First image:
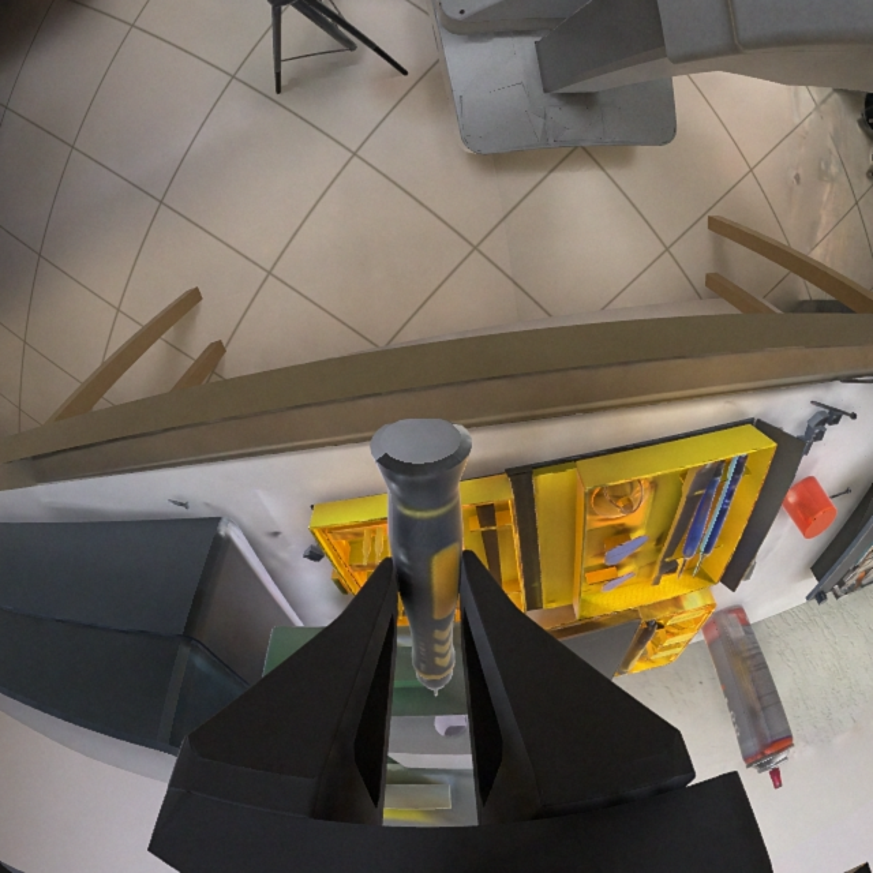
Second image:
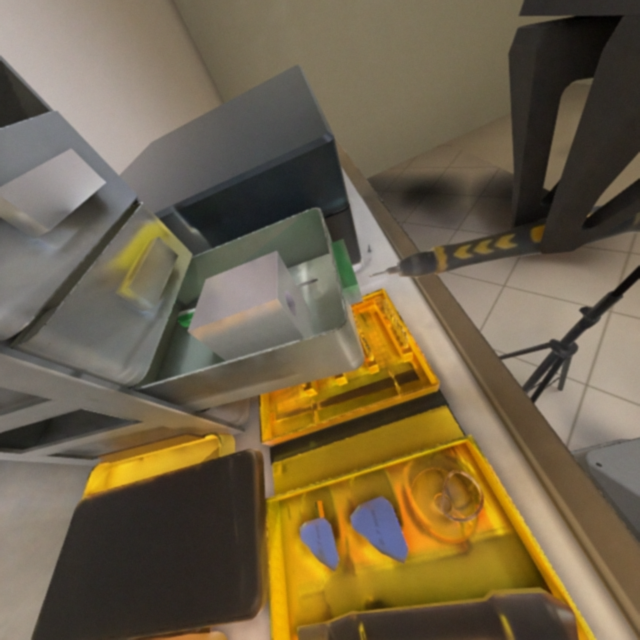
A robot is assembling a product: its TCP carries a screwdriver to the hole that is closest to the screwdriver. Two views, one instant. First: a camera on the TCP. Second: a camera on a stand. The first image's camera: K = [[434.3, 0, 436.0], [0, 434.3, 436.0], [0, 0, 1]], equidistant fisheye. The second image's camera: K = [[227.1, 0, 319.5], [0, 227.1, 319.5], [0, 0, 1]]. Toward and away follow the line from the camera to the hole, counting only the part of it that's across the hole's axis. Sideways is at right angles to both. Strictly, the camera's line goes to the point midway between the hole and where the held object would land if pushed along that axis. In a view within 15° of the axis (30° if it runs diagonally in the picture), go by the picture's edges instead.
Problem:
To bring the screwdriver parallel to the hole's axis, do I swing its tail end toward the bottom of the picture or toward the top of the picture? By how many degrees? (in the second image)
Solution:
Up, 7°
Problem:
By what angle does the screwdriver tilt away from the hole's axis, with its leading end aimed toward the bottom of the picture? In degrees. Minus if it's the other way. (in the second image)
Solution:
-7
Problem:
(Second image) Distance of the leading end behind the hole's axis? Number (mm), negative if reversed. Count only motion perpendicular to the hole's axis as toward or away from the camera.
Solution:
0.5
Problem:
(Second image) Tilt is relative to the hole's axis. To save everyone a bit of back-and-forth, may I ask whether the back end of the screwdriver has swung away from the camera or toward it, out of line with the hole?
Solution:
Toward
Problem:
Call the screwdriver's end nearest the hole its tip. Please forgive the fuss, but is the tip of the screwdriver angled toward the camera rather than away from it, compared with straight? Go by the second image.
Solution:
No
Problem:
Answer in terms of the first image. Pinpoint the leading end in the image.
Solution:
(435, 694)
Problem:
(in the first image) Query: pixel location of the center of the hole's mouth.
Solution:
(450, 722)
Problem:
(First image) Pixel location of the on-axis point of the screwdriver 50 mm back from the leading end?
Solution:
(432, 642)
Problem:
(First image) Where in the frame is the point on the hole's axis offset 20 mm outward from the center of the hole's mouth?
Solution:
(445, 712)
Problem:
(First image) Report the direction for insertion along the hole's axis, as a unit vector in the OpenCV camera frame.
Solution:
[0.15, 0.78, 0.61]
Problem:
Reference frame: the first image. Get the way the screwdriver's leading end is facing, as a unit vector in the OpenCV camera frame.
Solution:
[0.02, 0.82, 0.58]
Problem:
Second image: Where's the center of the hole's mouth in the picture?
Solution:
(291, 303)
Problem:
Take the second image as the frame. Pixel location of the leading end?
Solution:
(369, 276)
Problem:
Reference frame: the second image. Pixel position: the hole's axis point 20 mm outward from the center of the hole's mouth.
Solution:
(321, 293)
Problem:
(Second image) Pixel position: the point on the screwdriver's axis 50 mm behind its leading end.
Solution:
(461, 255)
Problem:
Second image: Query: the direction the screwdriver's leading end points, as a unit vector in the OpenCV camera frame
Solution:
[-0.96, 0.18, 0.20]
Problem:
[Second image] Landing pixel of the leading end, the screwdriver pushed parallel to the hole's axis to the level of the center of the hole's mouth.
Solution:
(291, 303)
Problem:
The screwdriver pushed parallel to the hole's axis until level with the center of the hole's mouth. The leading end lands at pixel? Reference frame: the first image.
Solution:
(450, 721)
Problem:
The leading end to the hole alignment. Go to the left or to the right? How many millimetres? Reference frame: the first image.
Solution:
Right, 0.1 mm
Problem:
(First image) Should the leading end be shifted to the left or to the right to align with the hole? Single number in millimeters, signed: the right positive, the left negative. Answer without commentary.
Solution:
0.1
